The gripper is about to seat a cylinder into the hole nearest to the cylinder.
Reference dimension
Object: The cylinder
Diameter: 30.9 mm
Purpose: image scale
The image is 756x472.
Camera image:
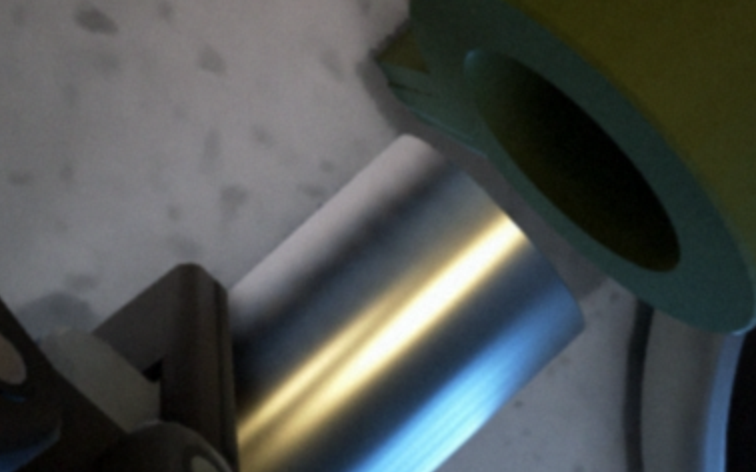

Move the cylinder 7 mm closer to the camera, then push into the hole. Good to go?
Yes. It's already straight, so go ahead.
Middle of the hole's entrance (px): (565, 163)
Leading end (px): (489, 233)
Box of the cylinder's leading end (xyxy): [400, 133, 586, 331]
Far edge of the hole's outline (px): (538, 189)
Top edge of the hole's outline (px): (465, 58)
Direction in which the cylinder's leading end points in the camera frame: [0.74, -0.67, 0.07]
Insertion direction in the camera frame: [0.74, -0.67, 0.07]
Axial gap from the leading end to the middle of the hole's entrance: 10 mm
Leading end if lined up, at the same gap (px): (498, 226)
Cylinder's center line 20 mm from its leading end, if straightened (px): (364, 349)
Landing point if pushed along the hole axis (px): (553, 174)
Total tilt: 0°
